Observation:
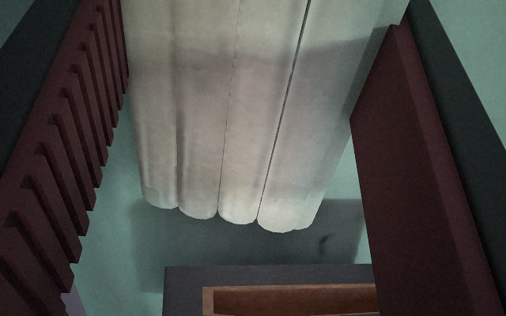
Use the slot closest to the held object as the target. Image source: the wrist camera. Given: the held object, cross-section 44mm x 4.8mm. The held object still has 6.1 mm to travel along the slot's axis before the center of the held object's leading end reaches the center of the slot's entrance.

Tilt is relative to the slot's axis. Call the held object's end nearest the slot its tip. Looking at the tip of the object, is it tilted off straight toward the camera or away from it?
Away

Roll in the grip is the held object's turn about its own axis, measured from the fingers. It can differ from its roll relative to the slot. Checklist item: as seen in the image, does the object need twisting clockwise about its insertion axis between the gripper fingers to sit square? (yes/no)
No

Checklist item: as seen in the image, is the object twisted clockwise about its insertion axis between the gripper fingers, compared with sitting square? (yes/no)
Yes

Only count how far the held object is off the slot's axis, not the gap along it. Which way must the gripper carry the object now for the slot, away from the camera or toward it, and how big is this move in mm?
Toward the camera, 12 mm.

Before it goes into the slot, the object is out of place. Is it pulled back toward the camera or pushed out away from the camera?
Pushed out

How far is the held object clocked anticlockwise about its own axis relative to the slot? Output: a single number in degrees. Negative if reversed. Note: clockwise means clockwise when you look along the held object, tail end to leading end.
-13

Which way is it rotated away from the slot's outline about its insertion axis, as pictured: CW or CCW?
CW

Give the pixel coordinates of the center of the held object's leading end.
(225, 216)

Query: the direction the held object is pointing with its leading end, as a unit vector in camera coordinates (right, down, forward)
[-0.12, 0.63, 0.77]

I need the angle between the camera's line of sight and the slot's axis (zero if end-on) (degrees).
27°

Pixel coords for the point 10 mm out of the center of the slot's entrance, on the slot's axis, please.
(316, 283)

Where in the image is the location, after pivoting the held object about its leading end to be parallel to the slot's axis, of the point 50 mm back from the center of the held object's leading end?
(248, 62)

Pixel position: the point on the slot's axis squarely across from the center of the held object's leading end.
(312, 290)

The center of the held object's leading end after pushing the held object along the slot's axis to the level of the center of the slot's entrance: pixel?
(223, 228)
